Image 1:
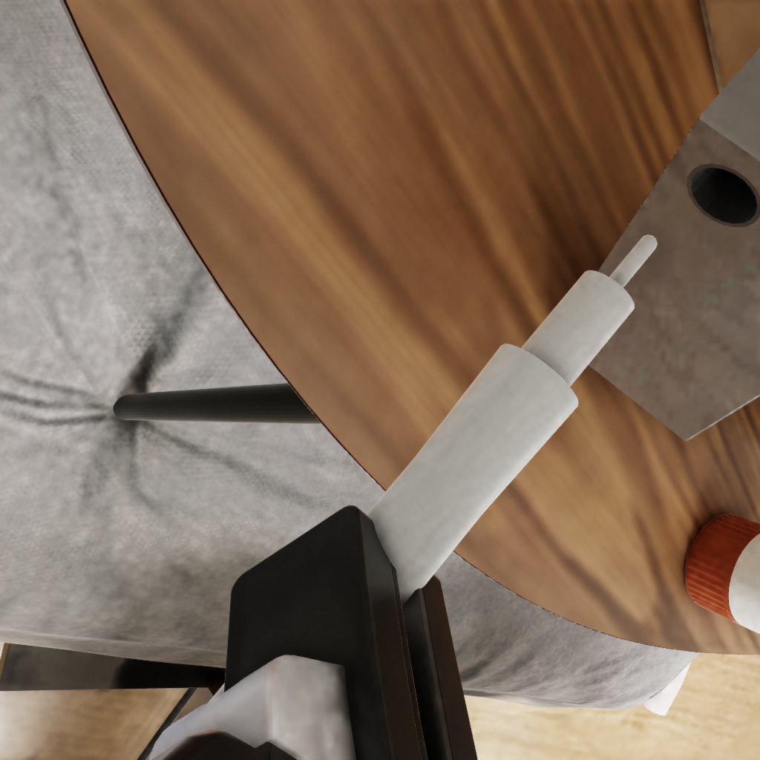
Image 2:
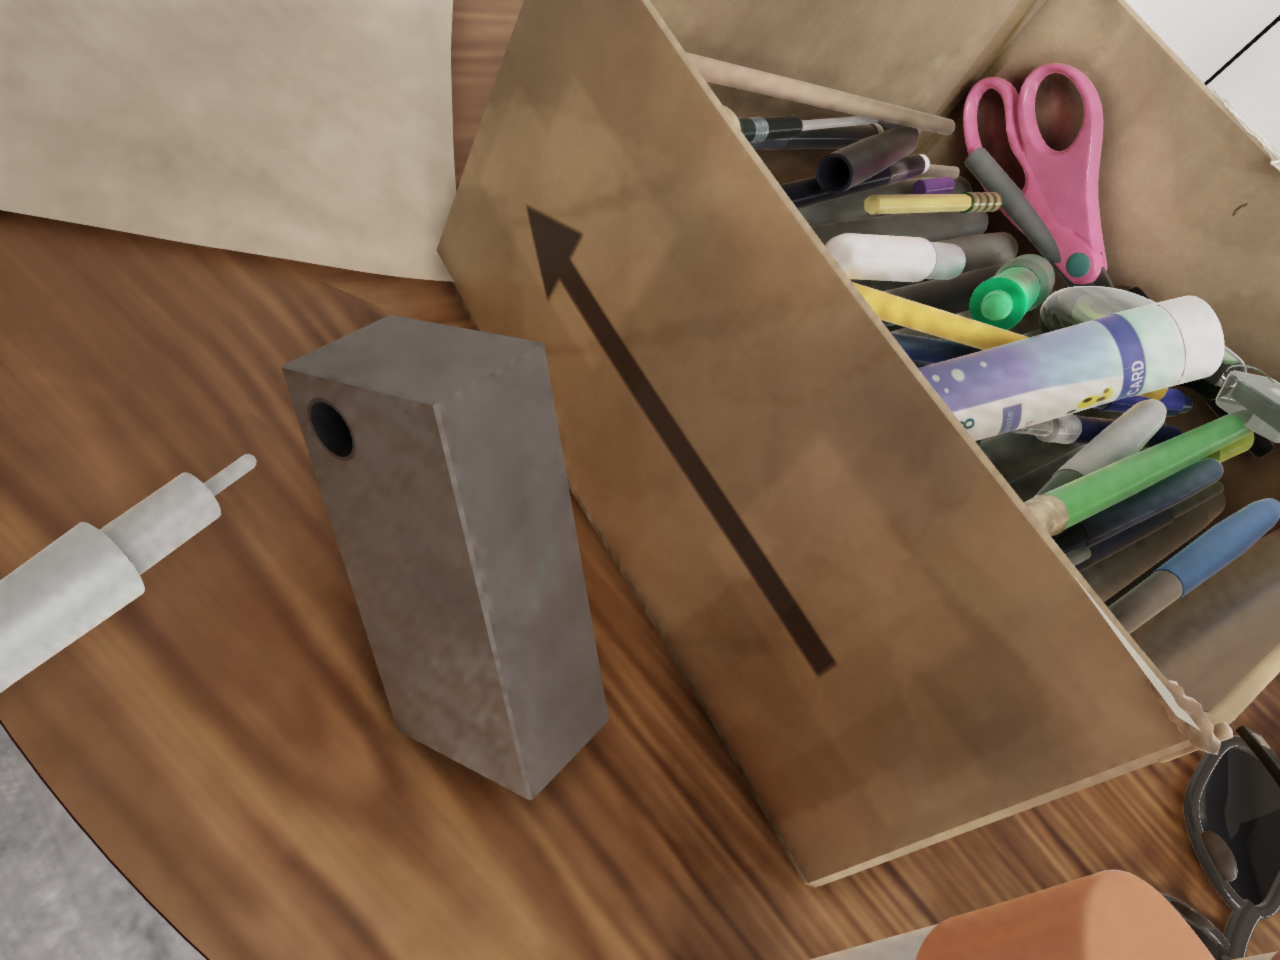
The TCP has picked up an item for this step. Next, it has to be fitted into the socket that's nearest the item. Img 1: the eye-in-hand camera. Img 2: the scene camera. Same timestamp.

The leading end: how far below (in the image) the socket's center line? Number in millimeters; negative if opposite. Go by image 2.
-1.9
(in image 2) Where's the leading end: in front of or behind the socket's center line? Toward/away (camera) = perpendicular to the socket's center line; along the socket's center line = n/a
Behind
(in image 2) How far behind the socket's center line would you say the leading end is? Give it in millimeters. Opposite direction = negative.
3.2
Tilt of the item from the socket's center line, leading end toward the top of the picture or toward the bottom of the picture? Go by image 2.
Up
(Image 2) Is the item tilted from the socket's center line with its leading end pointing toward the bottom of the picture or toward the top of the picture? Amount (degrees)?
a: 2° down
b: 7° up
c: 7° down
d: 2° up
b
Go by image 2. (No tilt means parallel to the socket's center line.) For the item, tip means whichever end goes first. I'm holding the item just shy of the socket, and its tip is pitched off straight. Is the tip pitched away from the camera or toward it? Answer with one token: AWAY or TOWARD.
TOWARD
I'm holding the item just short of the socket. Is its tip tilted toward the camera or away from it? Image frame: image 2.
Toward the camera.
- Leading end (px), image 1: (653, 237)
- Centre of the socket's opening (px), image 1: (723, 196)
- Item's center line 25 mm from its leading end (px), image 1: (540, 374)
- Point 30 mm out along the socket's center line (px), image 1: (597, 345)
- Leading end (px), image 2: (254, 457)
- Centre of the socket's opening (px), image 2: (331, 429)
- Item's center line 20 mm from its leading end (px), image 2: (144, 535)
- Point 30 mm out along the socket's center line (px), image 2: (163, 520)
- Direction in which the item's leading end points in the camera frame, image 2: [0.55, -0.57, 0.60]
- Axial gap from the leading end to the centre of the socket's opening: 12.2 mm
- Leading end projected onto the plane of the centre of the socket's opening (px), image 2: (316, 424)
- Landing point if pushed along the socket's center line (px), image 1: (702, 179)
